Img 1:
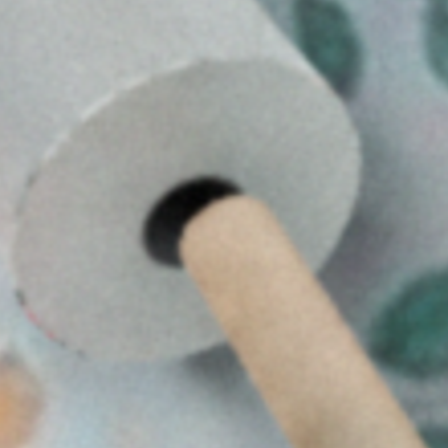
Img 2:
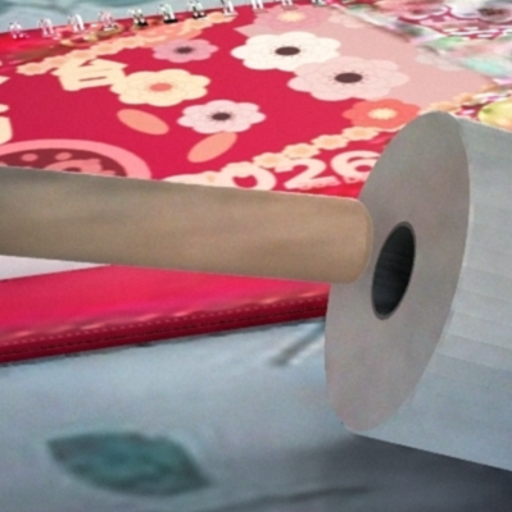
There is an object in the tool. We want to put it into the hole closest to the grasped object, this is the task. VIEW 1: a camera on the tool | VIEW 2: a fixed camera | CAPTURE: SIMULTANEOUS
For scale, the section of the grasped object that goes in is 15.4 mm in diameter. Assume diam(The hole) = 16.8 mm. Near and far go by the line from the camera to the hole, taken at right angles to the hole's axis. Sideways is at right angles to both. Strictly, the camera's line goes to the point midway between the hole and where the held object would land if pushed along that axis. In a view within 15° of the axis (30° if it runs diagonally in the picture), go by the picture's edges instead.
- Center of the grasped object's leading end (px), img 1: (214, 217)
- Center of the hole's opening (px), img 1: (194, 222)
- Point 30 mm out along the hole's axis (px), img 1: (274, 345)
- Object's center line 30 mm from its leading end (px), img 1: (310, 369)
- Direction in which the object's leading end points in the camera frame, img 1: [-0.47, -0.74, 0.48]
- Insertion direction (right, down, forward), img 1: [-0.42, -0.63, 0.65]
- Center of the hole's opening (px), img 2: (393, 270)
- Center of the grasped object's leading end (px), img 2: (371, 243)
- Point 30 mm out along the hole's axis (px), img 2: (240, 230)
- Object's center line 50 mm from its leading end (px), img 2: (90, 218)
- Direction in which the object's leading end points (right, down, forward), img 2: [0.98, 0.09, 0.20]
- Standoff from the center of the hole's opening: 0.79 cm
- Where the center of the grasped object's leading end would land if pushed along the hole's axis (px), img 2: (410, 254)
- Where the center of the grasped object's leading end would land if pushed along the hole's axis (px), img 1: (195, 187)
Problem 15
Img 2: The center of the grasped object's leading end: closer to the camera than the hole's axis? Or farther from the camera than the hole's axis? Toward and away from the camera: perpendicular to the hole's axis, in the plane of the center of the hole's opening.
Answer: Closer
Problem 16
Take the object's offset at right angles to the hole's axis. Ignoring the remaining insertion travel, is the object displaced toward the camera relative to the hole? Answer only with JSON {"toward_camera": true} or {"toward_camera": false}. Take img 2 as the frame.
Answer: {"toward_camera": true}
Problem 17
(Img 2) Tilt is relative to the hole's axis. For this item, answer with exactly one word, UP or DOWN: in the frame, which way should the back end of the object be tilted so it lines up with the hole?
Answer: UP
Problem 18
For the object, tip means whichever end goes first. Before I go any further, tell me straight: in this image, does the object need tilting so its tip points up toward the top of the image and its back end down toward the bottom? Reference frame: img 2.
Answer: No
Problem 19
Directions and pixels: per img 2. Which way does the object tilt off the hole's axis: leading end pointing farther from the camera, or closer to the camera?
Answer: Closer
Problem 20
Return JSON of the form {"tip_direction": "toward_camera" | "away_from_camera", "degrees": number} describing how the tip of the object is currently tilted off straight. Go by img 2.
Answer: {"tip_direction": "toward_camera", "degrees": 8}
